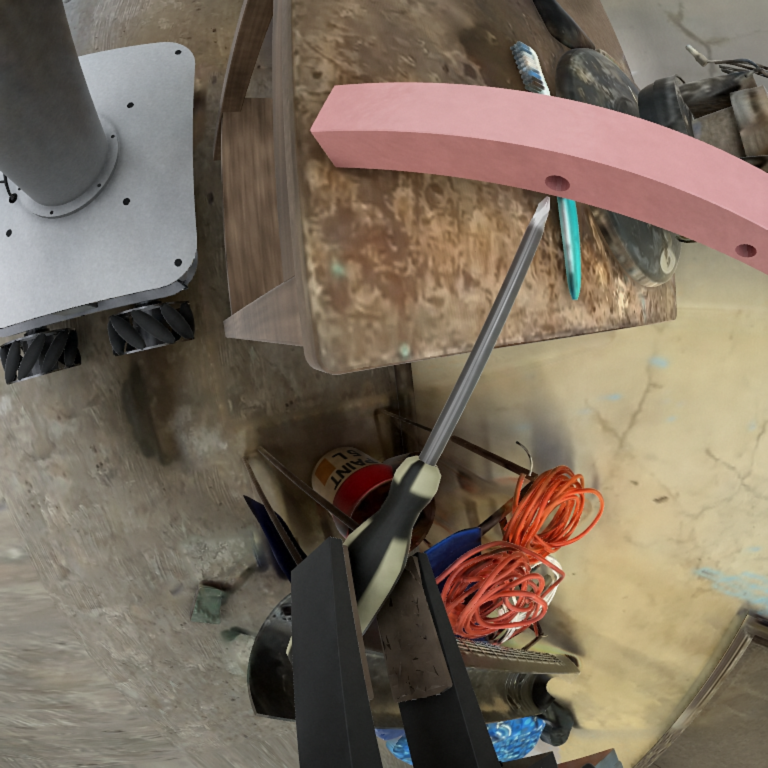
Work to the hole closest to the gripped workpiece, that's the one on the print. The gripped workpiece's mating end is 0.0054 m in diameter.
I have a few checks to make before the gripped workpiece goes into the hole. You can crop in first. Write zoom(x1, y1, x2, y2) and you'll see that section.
zoom(470, 130, 610, 270)
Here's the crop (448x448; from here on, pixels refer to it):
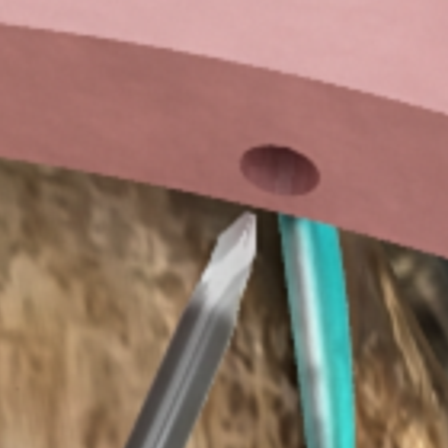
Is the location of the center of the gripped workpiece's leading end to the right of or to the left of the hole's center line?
left
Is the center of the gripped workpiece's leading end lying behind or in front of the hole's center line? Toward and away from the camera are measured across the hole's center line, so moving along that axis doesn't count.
in front
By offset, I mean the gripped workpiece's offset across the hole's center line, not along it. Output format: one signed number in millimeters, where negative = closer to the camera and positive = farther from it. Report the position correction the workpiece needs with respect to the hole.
4.1
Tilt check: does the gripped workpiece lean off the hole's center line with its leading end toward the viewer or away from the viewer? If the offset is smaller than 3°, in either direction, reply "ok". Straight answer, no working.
ok
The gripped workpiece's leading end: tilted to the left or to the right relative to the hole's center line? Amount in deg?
right, 9.6°
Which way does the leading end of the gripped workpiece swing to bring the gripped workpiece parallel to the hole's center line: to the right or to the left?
left
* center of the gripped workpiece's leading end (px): [250, 215]
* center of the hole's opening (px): [279, 171]
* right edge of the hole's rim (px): [320, 180]
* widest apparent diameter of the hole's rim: 83 px
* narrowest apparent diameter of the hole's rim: 48 px
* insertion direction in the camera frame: [0.30, -0.95, 0.02]
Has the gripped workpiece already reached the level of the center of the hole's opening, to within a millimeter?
no
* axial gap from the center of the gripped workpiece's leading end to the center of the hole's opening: 9.8 mm
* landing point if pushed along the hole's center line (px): [262, 143]
